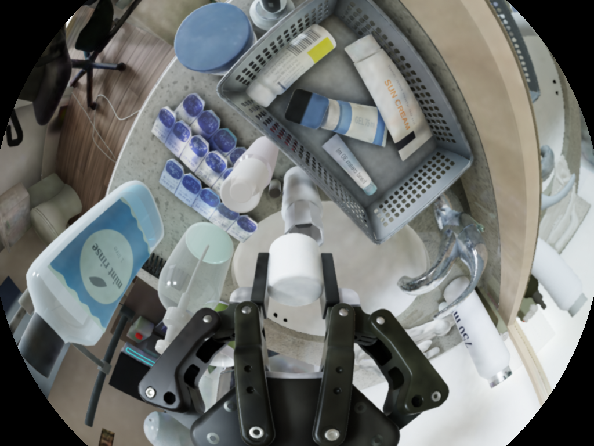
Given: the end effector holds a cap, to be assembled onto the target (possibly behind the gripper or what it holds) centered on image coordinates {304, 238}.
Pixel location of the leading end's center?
(294, 251)
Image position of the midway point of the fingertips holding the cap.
(295, 262)
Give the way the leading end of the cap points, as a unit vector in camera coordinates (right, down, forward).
[-0.02, -0.59, 0.81]
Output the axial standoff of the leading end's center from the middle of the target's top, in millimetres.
6.8 mm
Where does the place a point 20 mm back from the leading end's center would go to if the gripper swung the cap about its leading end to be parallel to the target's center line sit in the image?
(295, 272)
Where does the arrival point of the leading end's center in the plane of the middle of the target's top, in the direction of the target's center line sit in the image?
(294, 245)
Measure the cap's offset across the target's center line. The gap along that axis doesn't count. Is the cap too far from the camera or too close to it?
Too far from the camera, by 5.3 mm.
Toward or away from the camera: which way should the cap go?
Toward the camera
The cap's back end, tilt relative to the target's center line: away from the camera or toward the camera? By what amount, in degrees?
away, 4°
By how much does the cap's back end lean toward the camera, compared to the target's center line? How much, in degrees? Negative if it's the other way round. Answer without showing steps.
-4
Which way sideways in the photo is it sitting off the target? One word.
left
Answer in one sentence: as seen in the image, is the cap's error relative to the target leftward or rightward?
Its error is leftward.
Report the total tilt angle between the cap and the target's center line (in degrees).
4°
